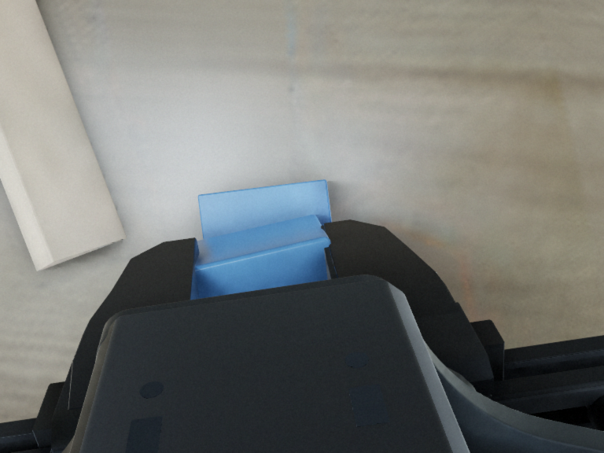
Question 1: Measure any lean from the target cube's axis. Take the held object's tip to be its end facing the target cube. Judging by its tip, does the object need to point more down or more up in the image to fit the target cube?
down
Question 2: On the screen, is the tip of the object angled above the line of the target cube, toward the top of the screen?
Yes
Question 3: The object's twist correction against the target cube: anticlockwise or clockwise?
The twist correction is clockwise.
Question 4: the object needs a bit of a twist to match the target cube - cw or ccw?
cw
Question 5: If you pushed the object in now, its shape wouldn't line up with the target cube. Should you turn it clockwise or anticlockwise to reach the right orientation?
Turn it clockwise.
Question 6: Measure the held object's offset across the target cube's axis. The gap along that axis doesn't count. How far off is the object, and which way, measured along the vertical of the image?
7.6 mm toward the bottom
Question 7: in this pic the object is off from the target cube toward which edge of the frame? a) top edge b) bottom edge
b
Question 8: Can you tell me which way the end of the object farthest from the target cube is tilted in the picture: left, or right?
Right
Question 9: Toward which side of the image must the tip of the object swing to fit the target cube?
Right
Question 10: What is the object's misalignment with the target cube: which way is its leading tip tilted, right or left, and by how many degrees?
Left, 6 degrees
